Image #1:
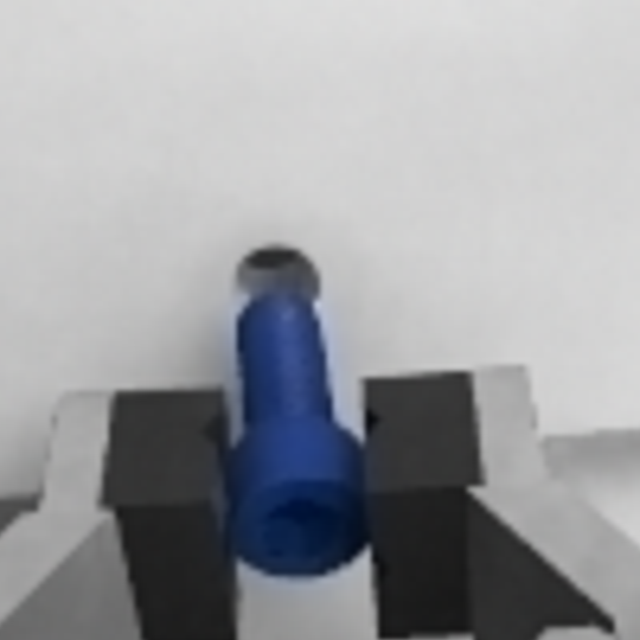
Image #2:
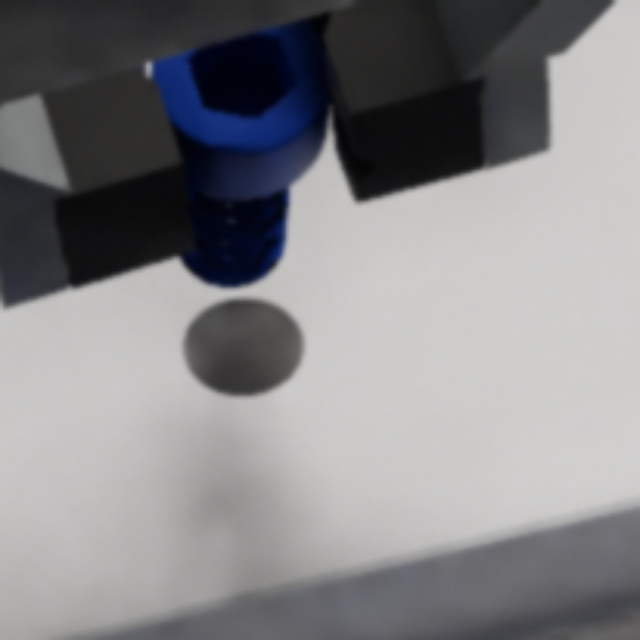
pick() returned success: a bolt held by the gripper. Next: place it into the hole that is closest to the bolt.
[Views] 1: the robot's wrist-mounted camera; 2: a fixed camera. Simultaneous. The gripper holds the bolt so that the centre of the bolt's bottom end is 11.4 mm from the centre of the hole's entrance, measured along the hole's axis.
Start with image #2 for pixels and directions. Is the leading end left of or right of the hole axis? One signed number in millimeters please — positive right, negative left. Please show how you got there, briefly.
Leading end at (230, 241), hole at (243, 346)
Gap along the axis ≈ 11.4 mm
Pushed straight in, it lands at (234, 331)
Its miss has a component of 8.0 px left
Scale that way ≈ 13.15 px/mm
Offset = 8.0 / 13.15 = 0.6 mm
=> -0.6
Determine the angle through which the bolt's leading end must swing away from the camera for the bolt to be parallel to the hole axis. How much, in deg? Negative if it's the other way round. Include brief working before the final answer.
Leading end at (230, 241)
20 mm back along its center line: (238, 122)
If it were straight, that would be at (222, 74)
The difference has a component of 44.3 px closer to the camera
At about 10.9 px/mm, that's 44.3 / 10.9 = 4.1 mm
Its back end leans asin(4.1 / 20) = 12° that way, so its leading end points farther from the camera
=> -12
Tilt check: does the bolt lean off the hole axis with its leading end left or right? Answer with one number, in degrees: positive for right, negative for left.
-3
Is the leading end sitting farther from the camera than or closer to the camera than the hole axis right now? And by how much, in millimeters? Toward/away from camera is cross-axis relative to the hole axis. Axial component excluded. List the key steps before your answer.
Image #2: leading end at (230, 241), hole at (243, 346)
Image #1: leading end at (278, 324), hole at (275, 287)
Let g be the gap along the axis, d the offset away from image #2's camera, and s the offset to the right in image #2
s ≈ -0.6 mm
In image #2 it looks 7.9 mm out along the axis: 0.59 g + 0.81 d = 7.9
In image #1 it looks 3.6 mm out along the axis: 0.44 g - 0.87 d + 0.23 s = 3.6
Solving: g = 11.4 mm, d = 1.5 mm
=> 1.5 mm farther
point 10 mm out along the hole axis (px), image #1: (281, 331)
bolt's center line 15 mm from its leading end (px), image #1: (290, 428)
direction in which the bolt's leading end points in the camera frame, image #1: [-0.10, -0.65, 0.75]
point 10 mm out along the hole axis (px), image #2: (239, 268)
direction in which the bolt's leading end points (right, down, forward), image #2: [-0.05, 0.37, 0.93]
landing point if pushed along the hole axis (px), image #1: (271, 274)
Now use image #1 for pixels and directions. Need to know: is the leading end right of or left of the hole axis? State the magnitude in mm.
0.2 mm left
